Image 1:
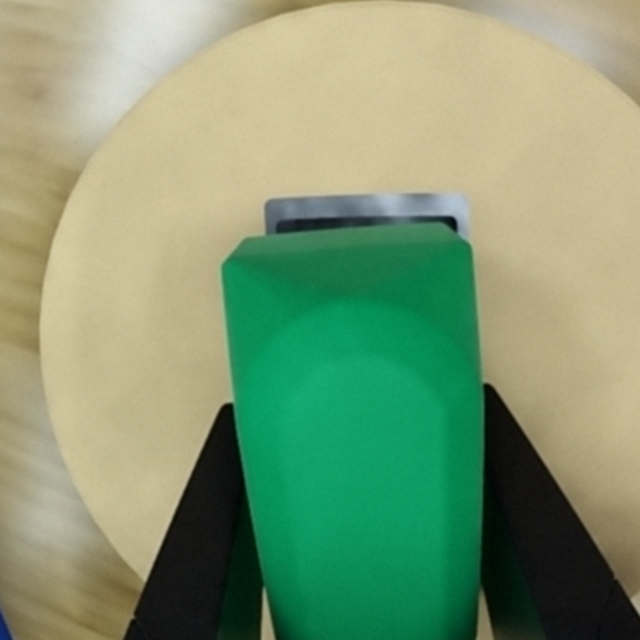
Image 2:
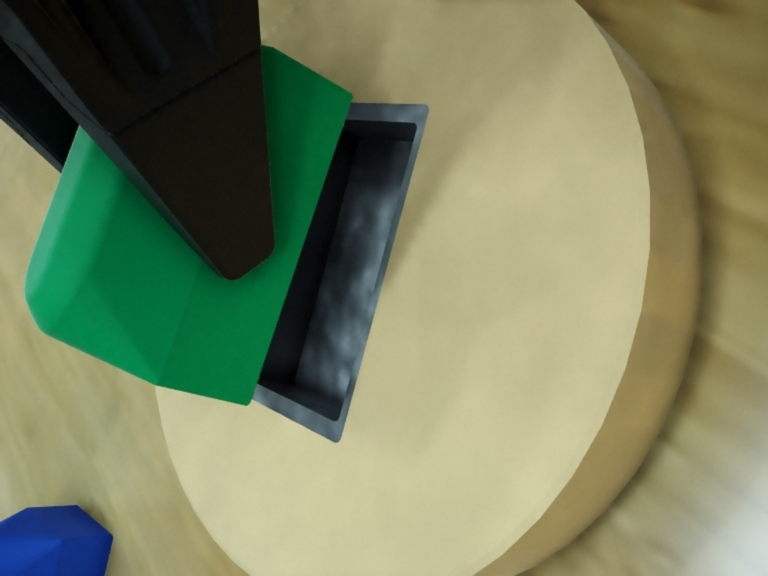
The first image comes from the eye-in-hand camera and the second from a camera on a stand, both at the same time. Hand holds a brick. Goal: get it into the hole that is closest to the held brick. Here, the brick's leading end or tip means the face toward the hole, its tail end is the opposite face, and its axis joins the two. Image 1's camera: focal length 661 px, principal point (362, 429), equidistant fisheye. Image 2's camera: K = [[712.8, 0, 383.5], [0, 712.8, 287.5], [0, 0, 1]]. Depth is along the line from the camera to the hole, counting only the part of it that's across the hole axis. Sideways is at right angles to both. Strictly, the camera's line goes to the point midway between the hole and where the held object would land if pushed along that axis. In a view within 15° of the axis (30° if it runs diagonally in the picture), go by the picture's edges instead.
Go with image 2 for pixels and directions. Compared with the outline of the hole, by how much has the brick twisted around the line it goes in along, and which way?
Anticlockwise, 2°.

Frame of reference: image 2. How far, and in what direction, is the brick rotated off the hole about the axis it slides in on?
2 degrees counterclockwise

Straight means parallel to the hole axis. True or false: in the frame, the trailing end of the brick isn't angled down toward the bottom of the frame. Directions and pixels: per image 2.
True

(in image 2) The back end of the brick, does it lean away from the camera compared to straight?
Yes
